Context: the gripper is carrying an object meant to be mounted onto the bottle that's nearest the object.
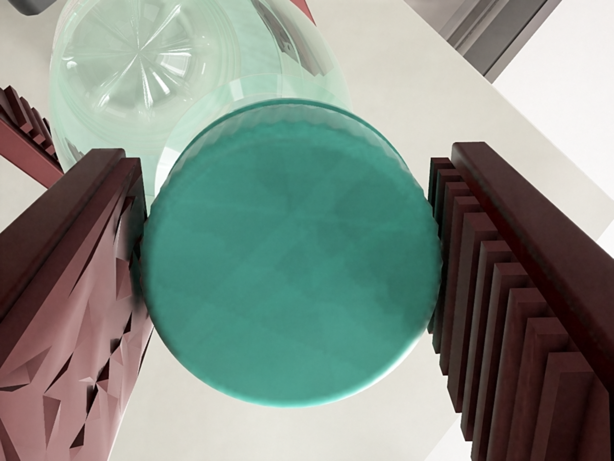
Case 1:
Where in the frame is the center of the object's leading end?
(290, 229)
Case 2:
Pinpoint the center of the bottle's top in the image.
(270, 189)
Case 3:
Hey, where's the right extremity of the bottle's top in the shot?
(374, 179)
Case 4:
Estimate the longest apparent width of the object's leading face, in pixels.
259 px
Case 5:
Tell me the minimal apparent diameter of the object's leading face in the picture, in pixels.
247 px
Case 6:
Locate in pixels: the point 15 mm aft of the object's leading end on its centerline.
(292, 271)
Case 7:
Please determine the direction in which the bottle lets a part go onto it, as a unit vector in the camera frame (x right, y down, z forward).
[-0.32, -0.35, 0.88]
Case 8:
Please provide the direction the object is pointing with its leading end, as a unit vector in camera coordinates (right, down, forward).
[-0.03, -0.30, 0.95]
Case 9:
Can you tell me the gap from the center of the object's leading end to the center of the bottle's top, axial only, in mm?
15.2 mm
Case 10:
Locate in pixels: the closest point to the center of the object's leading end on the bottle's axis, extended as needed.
(303, 224)
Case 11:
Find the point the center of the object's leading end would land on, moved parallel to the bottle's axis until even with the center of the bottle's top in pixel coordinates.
(259, 193)
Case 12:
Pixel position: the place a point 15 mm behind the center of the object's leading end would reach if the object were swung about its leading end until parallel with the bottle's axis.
(332, 277)
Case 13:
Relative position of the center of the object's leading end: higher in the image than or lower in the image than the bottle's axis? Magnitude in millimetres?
Lower, 0.4 mm
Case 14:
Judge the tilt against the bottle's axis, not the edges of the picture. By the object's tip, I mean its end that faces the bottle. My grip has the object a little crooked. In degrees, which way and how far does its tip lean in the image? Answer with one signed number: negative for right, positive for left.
-17°
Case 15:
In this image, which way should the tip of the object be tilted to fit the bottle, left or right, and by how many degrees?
Left, 17 degrees
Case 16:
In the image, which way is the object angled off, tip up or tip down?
Tip down
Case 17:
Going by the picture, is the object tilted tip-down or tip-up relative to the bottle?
tip-down
